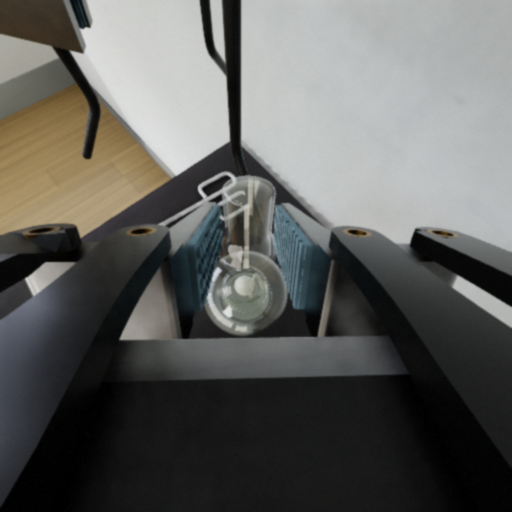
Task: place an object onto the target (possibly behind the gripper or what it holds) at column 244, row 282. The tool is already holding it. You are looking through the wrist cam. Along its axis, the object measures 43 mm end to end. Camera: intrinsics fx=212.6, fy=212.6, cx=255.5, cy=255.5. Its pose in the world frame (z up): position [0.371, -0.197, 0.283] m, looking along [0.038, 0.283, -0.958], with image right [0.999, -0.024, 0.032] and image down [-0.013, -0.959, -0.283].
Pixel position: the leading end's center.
(248, 249)
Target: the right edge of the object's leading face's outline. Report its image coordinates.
(277, 250)
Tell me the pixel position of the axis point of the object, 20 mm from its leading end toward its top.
(248, 223)
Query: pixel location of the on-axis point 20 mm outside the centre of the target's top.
(243, 277)
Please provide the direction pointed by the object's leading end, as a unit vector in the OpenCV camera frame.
[-0.03, 0.67, 0.74]
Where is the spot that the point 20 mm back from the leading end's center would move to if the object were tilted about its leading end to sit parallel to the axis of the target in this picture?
(248, 237)
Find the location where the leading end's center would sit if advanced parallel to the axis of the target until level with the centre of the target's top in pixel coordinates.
(248, 270)
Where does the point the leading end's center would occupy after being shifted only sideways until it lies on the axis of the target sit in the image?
(242, 266)
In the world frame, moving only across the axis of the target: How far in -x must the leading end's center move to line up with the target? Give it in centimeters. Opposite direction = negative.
0.35
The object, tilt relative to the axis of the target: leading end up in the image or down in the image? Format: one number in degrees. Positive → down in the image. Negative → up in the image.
26
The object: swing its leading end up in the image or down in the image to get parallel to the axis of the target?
up
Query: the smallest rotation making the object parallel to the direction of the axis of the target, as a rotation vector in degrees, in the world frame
[26, -1, 0]
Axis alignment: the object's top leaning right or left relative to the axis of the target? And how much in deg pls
0 degrees
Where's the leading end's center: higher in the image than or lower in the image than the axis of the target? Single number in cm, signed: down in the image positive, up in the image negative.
-0.98
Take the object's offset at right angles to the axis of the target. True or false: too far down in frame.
False
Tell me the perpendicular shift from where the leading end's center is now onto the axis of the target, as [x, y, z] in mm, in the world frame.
[-3.5, -9.7, 0.0]
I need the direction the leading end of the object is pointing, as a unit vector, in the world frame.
[-0.02, -0.44, -0.90]
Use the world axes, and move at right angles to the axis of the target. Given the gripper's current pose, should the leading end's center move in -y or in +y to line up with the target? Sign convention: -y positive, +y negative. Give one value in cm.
0.97
